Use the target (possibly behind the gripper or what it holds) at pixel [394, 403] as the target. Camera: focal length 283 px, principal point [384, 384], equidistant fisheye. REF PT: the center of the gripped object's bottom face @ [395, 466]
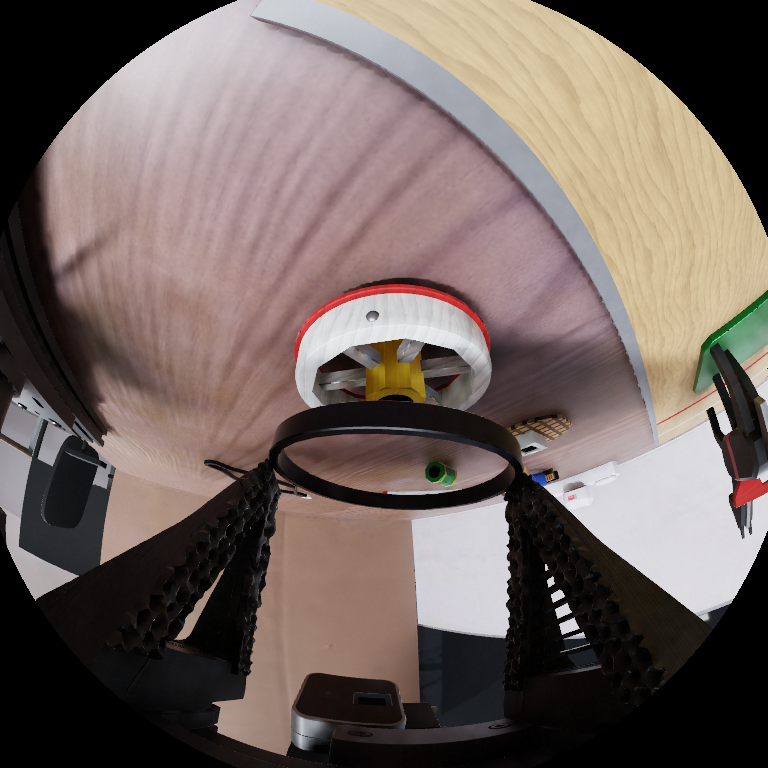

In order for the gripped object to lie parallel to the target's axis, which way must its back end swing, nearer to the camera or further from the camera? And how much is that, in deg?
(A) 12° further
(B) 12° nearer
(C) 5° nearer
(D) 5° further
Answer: D
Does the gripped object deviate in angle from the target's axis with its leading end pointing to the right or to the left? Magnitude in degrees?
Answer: right, 6°
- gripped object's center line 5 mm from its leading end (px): [394, 482]
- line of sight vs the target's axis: 62°
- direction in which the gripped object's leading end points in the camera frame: [0.08, -0.80, 0.59]
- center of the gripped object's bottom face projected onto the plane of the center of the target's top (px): [392, 404]
